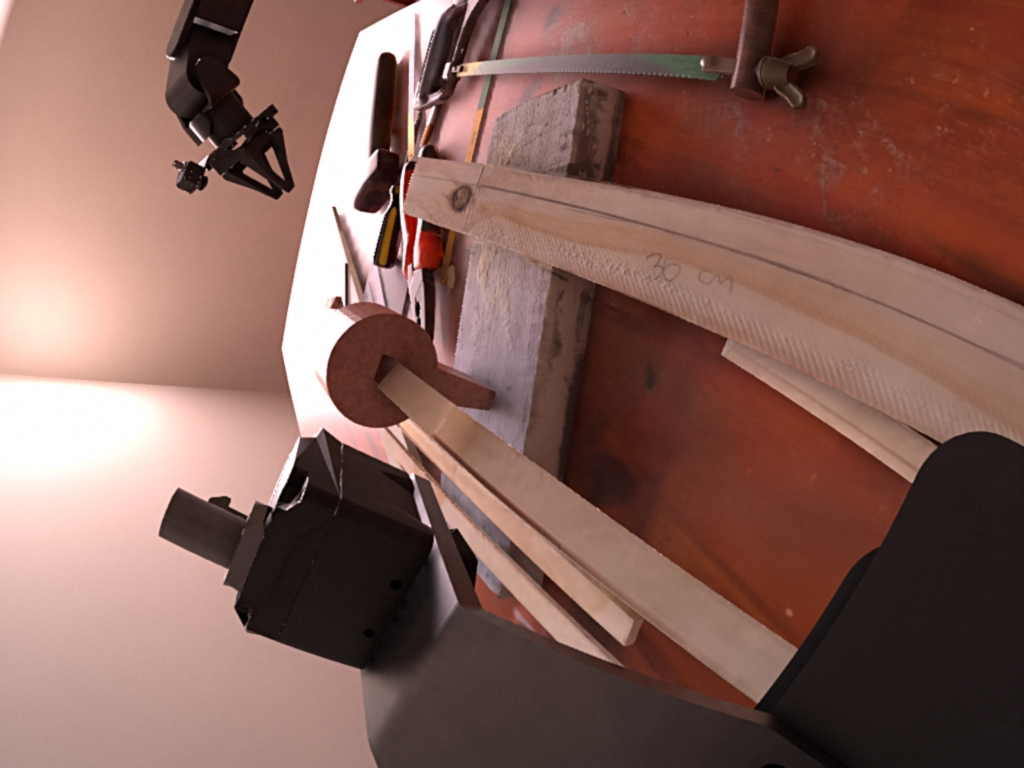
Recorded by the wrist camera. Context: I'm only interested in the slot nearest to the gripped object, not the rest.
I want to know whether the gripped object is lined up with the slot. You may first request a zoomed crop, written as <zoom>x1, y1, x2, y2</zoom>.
<zoom>360, 320, 460, 420</zoom>
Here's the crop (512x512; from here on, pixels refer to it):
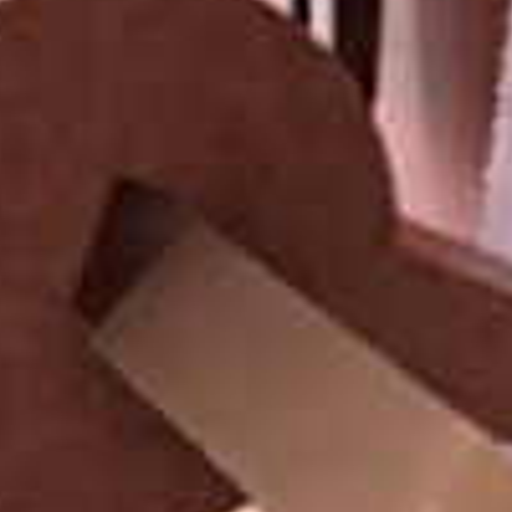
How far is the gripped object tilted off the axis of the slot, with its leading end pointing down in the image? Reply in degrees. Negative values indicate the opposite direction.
-6
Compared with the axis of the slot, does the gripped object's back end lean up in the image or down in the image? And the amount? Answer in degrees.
down, 6°
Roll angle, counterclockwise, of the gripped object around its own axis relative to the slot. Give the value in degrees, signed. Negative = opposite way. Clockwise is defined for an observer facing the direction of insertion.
-28
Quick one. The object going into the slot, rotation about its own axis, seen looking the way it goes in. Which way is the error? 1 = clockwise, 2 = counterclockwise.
1
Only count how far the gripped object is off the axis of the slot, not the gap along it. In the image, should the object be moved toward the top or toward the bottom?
Top
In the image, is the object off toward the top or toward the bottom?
Bottom
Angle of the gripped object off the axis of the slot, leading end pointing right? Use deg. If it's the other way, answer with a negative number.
-6
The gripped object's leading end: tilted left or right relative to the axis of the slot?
left
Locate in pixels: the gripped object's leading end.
(158, 292)
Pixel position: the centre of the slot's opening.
(123, 269)
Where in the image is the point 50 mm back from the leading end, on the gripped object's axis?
(401, 498)
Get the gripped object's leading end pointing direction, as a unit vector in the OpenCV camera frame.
[-0.60, -0.36, 0.72]
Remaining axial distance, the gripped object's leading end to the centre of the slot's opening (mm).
0.6 mm
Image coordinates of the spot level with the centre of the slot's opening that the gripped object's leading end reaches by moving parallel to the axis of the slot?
(156, 291)
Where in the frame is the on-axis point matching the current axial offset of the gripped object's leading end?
(124, 271)
